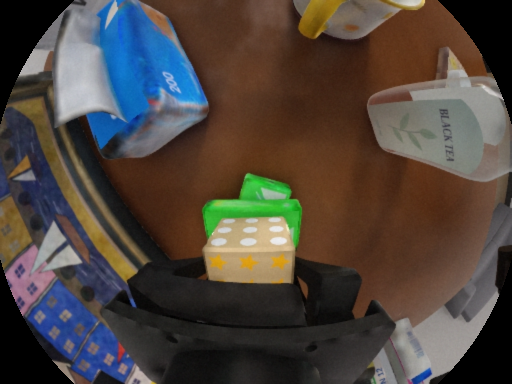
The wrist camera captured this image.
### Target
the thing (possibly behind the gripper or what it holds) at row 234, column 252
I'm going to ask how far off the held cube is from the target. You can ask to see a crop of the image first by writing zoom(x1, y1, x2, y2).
zoom(130, 140, 330, 340)
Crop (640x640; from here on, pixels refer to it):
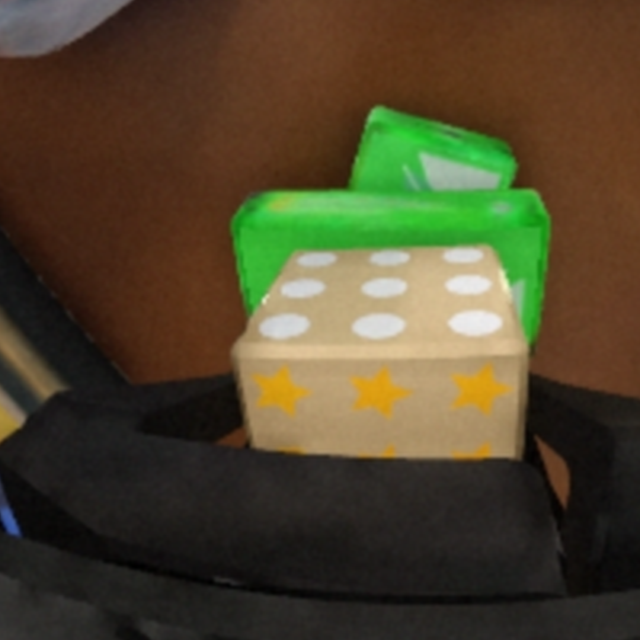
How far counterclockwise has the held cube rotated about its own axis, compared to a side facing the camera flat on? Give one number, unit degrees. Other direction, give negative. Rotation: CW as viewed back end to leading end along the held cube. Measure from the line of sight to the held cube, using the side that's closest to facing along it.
+8
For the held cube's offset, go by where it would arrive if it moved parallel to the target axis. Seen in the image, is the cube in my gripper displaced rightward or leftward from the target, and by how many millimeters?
Rightward, 2.3 mm
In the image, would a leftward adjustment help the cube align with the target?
Yes
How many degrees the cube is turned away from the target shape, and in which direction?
2° counterclockwise
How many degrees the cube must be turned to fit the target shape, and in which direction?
2° clockwise
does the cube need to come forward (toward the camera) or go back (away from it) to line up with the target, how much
forward, 8.1 mm
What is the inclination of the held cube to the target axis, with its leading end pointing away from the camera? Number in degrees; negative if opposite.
+8
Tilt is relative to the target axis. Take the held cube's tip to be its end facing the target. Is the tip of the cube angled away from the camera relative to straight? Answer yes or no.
yes
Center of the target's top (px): (390, 301)
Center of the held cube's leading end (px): (396, 337)
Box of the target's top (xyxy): [232, 222, 549, 364]
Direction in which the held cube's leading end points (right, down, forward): [0.04, -0.20, 0.98]
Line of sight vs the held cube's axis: 29°
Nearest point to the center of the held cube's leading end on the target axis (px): (389, 312)
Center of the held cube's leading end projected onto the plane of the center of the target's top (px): (397, 326)
